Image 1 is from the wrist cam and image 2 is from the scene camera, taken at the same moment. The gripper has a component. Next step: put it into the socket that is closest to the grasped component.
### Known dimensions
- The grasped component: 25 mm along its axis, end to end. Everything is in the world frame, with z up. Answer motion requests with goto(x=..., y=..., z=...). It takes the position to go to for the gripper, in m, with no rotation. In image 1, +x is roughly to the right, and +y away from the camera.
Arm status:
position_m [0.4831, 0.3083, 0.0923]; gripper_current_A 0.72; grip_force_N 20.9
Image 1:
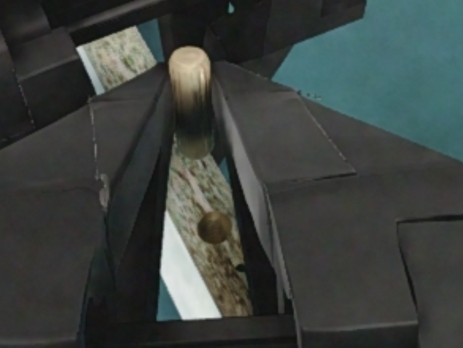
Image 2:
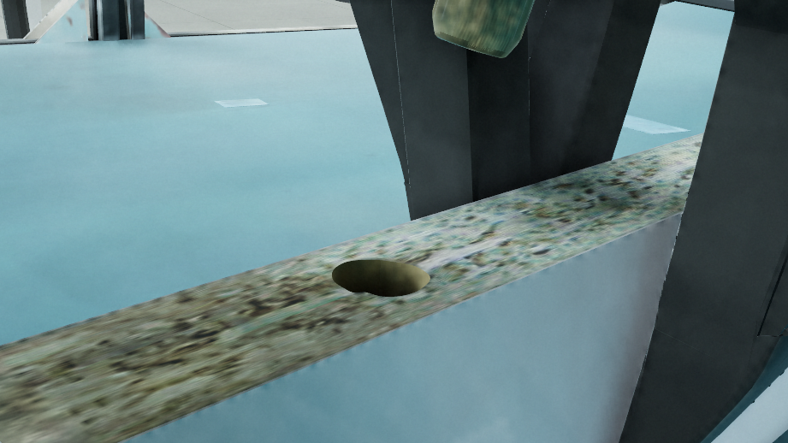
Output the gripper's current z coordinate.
0.0923
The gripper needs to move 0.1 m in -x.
goto(x=0.3831, y=0.3083, z=0.0923)
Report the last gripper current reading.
0.72 A
